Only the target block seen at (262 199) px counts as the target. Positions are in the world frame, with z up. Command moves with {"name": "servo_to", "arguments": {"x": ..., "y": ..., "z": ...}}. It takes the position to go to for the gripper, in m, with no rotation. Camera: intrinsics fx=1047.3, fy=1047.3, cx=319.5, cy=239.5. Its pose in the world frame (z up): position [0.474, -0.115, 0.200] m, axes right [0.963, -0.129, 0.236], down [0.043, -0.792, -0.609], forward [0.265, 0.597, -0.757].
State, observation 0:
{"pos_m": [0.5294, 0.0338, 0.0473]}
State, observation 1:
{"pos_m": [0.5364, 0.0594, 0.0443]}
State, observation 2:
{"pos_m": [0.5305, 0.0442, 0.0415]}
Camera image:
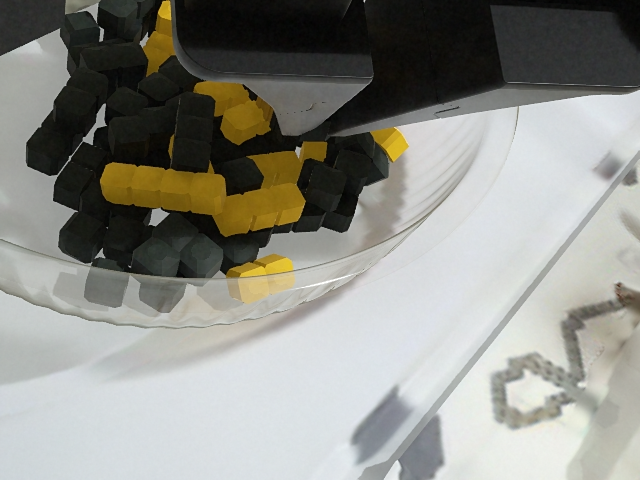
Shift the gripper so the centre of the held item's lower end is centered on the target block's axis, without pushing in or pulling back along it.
{"name": "servo_to", "arguments": {"x": 0.5241, "y": 0.0415, "z": 0.0415}}
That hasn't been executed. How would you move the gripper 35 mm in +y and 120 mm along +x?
{"name": "servo_to", "arguments": {"x": 0.6505, "y": 0.0792, "z": 0.0415}}
